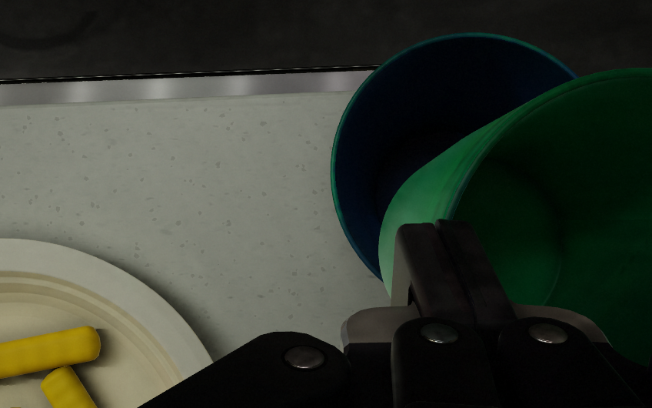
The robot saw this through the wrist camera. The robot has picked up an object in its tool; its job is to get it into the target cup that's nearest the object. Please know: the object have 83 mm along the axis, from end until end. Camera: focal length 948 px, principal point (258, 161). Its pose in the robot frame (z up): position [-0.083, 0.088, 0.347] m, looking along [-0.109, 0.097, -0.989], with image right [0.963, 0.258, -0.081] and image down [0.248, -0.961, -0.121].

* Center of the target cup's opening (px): (473, 171)
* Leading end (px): (471, 248)
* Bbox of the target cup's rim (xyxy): [335, 36, 615, 311]
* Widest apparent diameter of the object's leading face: 196 px
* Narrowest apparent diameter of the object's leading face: 185 px
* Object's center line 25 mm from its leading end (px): (510, 258)
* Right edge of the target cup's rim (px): (615, 170)
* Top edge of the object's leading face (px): (473, 151)
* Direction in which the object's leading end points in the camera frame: [-0.15, 0.00, 0.99]
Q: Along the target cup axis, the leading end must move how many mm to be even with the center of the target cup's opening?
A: Hard to tell from nearly end-on: probably 0 to 15 mm. A look from the side would settle it.
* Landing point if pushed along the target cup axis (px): (467, 249)
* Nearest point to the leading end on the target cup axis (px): (478, 168)
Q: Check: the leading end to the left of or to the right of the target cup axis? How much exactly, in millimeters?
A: 2.2 mm left
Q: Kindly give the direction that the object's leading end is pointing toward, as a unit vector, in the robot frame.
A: [-0.25, 0.05, -0.97]
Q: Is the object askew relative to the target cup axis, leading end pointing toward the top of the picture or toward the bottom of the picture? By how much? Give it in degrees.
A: 7 degrees up
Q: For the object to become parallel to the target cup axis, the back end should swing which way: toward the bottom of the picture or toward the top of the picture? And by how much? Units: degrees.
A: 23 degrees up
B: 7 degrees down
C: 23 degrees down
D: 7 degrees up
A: D
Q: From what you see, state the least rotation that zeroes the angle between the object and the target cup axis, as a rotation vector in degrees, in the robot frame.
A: [-3, -14, 0]
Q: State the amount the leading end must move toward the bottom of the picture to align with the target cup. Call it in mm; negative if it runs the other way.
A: -21.4
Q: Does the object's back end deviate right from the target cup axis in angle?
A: Yes
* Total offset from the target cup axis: 21.5 mm
